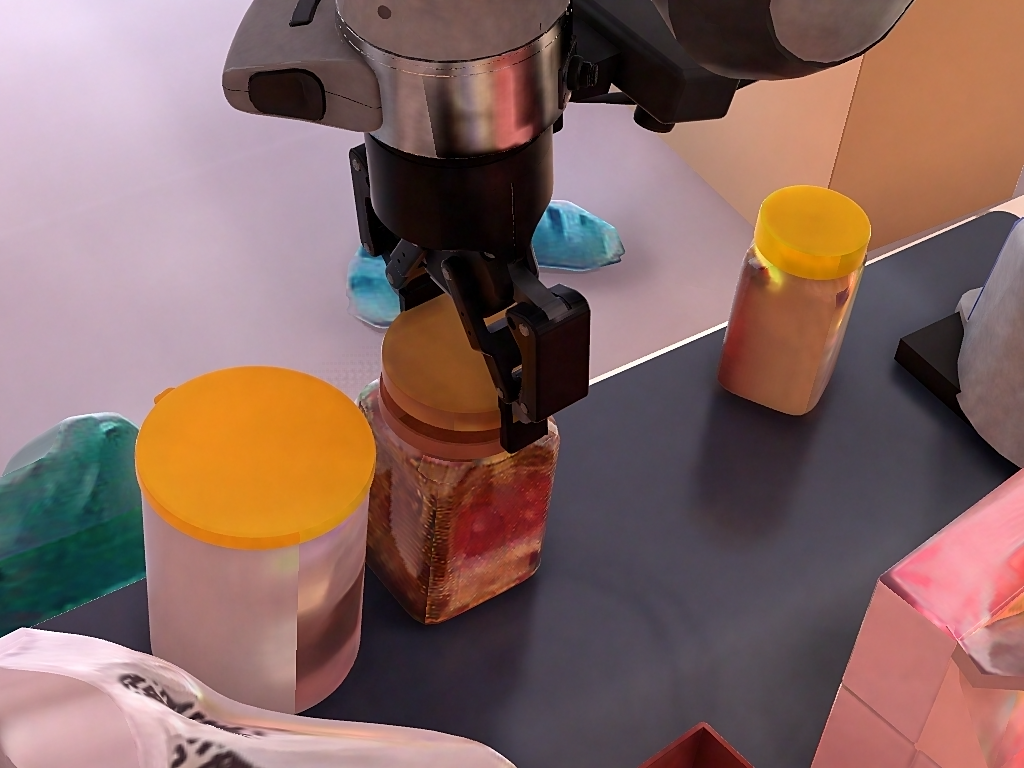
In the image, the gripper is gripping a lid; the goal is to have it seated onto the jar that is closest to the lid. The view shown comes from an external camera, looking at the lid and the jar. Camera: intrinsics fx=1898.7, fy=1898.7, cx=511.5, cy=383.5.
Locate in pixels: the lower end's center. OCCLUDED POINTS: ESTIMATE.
(469, 366)
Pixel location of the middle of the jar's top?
(460, 387)
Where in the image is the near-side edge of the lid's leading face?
(463, 431)
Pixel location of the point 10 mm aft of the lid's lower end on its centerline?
(469, 350)
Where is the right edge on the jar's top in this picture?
(541, 396)
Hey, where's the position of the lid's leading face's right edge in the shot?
(557, 371)
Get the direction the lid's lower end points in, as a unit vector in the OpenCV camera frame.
[-0.01, 0.69, 0.72]
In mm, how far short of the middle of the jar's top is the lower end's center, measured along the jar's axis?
17.3 mm
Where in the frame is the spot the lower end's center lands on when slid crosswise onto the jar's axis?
(463, 360)
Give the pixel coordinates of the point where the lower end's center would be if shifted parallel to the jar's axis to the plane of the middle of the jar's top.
(466, 393)
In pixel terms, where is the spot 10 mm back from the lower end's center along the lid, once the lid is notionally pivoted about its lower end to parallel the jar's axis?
(471, 350)
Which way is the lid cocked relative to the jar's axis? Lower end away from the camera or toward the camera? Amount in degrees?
away, 2°
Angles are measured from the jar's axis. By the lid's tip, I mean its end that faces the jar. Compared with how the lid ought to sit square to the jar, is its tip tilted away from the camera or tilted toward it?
Away from the camera
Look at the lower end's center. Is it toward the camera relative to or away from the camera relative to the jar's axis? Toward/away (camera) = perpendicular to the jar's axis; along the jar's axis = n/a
toward
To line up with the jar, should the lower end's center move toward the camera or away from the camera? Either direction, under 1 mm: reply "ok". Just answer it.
away
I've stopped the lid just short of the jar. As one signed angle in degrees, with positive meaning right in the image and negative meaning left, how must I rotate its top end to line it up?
5°
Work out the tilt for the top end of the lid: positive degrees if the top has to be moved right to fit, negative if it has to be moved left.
+5°
